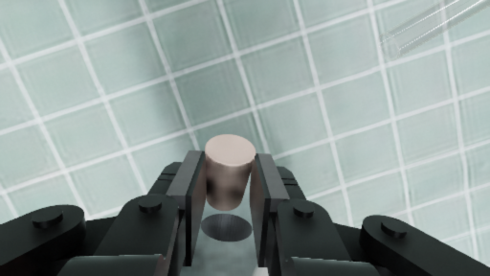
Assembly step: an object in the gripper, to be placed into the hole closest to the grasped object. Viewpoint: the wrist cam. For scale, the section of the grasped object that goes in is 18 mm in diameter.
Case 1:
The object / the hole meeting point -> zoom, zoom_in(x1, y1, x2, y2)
zoom_in(140, 86, 330, 276)
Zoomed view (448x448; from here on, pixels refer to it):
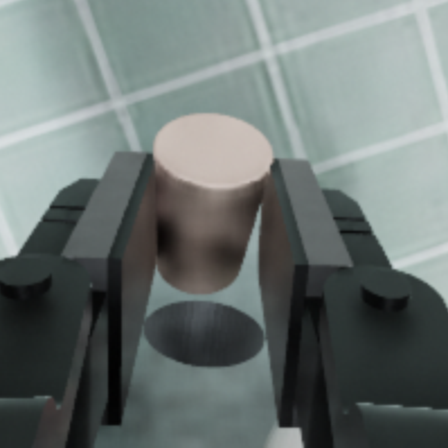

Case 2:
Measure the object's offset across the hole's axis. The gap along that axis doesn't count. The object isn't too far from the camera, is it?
Yes, it is.

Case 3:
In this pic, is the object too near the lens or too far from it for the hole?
Too far

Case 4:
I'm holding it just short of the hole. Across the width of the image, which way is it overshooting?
To the left.

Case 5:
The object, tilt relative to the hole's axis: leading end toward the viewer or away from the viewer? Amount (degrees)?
away, 24°

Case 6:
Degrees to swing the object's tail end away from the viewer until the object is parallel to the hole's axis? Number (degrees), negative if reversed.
24

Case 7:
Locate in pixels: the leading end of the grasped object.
x=198, y=261

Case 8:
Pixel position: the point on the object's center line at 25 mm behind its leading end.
x=213, y=156

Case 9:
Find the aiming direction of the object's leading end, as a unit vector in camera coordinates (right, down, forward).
[-0.14, 0.81, 0.58]

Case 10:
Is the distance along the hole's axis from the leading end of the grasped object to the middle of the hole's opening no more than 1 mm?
no

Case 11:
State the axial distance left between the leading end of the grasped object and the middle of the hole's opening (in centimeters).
0.98 cm

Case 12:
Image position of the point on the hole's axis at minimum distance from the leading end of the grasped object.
x=211, y=279

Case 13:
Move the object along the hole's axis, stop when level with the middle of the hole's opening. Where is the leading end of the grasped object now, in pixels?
x=192, y=309
